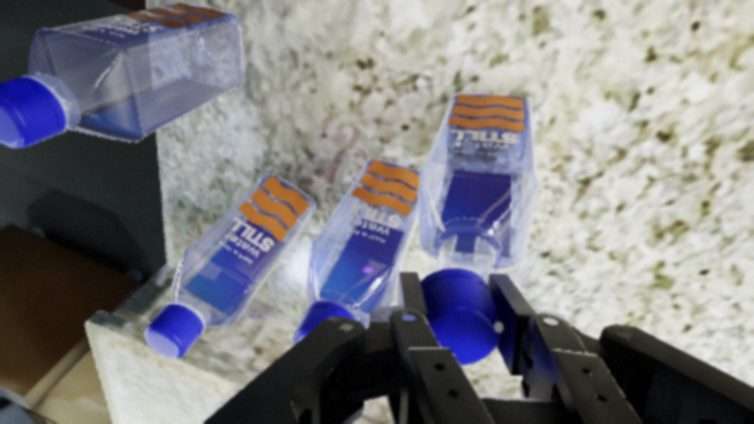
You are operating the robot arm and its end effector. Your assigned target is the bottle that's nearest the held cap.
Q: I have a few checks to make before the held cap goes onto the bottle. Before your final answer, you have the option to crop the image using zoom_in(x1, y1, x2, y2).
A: zoom_in(370, 230, 520, 380)
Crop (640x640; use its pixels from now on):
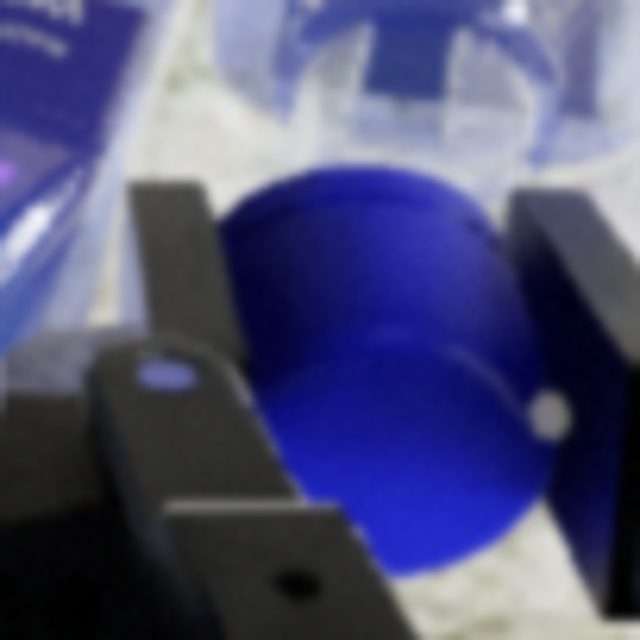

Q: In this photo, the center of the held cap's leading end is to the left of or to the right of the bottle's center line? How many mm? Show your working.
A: Leading end at [346, 293], bottle at [397, 229]
Gap along the axis ≈ 12.9 mm
Pushed straight on, it lands at [363, 204]
Its miss has a component of 37.6 px to the left
Scale that way ≈ 10.05 px/mm
Offset = 37.6 / 10.05 = 3.7 mm
Answer: left, 3.7 mm

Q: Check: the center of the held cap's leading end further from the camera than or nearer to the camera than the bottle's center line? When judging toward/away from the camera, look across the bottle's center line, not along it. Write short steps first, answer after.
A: Leading end at [346, 293], bottle at [397, 229]
Gap along the axis ≈ 12.9 mm
Pushed straight on, it lands at [363, 204]
Its miss has a component of 17.4 px nearer to the camera
Scale that way ≈ 7.33 px/mm
Offset = 17.4 / 7.33 = 2.4 mm
Answer: nearer

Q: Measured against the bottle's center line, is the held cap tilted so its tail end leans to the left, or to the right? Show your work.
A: Leading end at [346, 293]
20 mm back along its center line: [378, 454]
If it were straight, that would be at [317, 454]
The difference has a component of 60.6 px to the right
At about 11.87 px/mm, that's 60.6 / 11.87 = 5.1 mm
Its tail end leans asin(5.1 / 20) = 15° that way, so its leading end points to the left
Answer: right

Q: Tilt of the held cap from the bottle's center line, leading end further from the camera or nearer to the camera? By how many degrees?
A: further, 3 degrees

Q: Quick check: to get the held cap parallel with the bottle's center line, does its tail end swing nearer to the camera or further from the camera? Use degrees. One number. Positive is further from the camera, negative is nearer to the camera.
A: 3

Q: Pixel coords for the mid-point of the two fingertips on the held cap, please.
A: [341, 289]

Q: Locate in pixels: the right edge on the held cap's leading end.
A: [511, 298]

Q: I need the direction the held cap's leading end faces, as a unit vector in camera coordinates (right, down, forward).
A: [0.02, -0.52, 0.86]
